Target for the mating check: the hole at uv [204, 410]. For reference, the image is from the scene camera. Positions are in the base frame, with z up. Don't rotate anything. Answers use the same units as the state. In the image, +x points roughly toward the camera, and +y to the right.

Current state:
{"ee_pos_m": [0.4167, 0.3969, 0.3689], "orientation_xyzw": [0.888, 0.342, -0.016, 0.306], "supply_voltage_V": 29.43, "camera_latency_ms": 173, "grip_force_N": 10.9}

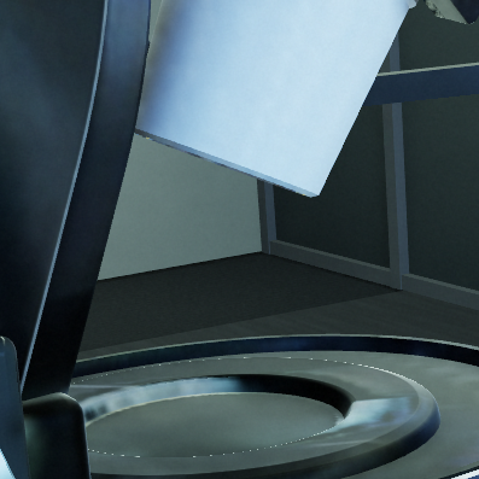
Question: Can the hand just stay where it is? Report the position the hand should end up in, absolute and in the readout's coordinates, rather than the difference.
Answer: [0.4167, 0.3969, 0.3689]
